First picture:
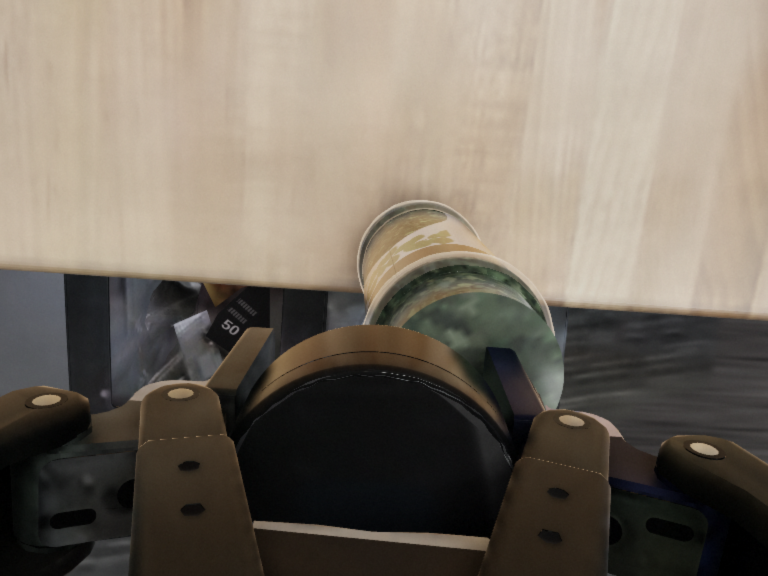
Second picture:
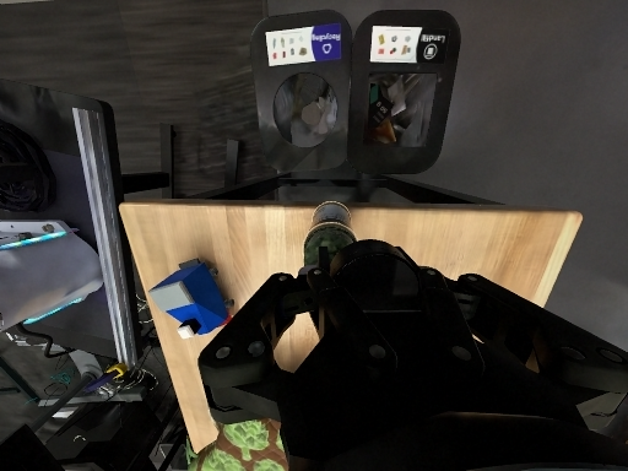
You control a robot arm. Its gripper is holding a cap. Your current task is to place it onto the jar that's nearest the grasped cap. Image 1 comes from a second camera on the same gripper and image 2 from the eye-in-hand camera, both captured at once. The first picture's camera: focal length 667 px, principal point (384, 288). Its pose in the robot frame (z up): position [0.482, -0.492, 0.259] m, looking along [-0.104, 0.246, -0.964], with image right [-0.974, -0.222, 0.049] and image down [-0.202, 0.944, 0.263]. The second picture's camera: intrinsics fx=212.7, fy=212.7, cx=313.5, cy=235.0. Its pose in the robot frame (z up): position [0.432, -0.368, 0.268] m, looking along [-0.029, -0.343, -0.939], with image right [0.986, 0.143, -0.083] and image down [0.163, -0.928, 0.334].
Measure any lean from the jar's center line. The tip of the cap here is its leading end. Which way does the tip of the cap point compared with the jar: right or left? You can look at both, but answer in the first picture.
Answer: Right

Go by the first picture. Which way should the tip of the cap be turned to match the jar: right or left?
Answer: Left
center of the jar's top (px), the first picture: (472, 381)
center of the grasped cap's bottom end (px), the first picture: (371, 452)
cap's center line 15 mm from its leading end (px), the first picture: (369, 498)
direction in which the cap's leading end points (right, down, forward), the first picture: [0.01, -0.26, 0.96]
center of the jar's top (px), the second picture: (330, 261)
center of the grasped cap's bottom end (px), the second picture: (367, 276)
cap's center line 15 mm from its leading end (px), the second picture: (372, 289)
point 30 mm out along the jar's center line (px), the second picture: (330, 283)
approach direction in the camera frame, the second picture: [0.08, -0.33, 0.94]
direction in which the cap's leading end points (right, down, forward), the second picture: [0.03, -0.33, 0.94]
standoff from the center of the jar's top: 26 mm
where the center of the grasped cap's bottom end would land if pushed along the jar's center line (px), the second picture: (361, 257)
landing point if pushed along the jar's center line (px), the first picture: (368, 392)
